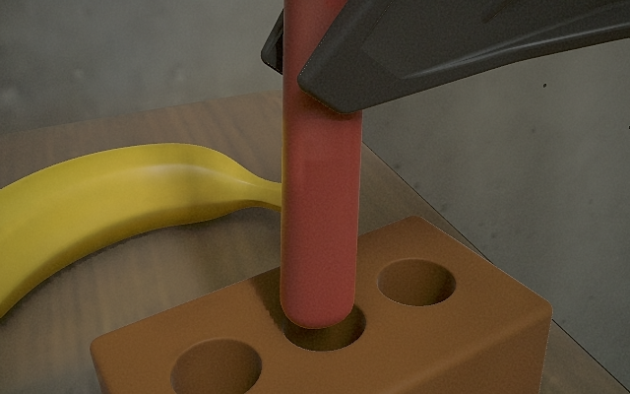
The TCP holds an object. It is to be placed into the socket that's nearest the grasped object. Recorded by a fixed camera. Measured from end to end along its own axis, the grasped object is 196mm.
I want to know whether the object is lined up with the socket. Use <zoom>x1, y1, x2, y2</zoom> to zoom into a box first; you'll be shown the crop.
<zoom>160, 64, 490, 394</zoom>
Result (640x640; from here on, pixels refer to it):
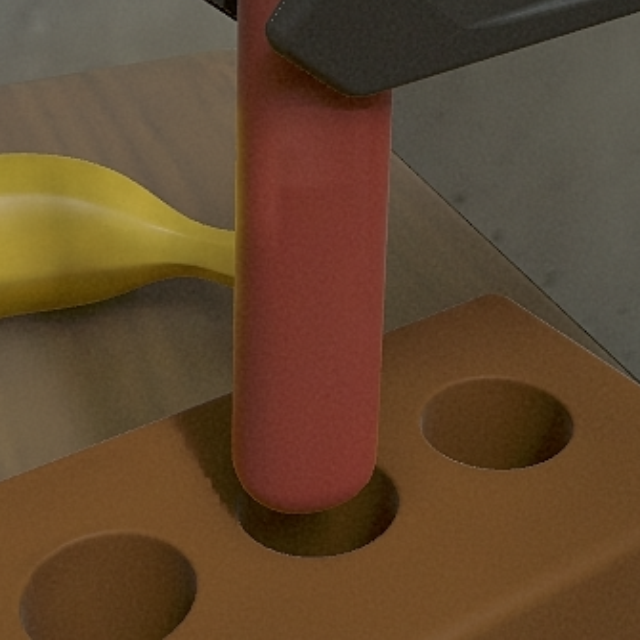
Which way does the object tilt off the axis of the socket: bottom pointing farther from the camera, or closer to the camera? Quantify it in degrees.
3° closer
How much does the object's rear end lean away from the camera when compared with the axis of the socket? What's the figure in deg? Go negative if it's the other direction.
3
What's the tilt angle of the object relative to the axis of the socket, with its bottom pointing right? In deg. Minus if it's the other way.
-2
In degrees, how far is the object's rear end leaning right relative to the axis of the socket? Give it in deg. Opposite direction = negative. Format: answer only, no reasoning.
2
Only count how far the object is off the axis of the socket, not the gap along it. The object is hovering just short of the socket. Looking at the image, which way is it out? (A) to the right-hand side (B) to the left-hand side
B
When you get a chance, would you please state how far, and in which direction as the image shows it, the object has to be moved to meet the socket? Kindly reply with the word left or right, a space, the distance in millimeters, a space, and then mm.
right 1.7 mm
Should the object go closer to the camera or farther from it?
Farther
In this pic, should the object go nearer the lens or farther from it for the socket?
Farther
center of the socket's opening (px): (316, 499)
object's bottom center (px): (302, 493)
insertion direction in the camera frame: [0.04, 0.87, 0.49]
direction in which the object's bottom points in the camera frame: [0.00, 0.89, 0.45]
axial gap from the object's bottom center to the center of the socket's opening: 2.3 mm
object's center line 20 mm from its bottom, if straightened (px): (295, 355)
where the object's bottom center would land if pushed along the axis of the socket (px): (303, 507)
